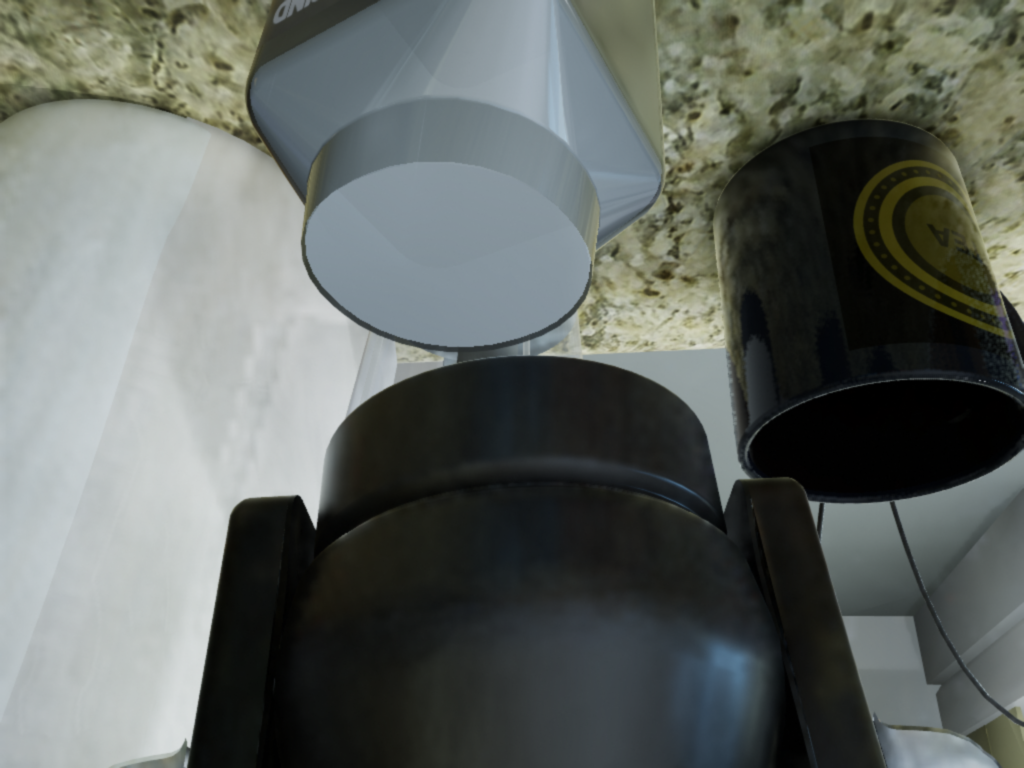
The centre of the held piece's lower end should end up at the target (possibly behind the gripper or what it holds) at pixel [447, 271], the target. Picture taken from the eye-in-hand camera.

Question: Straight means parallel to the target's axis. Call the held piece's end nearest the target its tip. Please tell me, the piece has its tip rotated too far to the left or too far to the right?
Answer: Too far to the left.
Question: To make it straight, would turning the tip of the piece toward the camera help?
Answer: Yes
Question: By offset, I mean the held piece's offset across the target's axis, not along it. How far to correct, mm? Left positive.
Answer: 11 mm
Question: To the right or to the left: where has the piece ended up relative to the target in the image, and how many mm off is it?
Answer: To the right, 11 mm
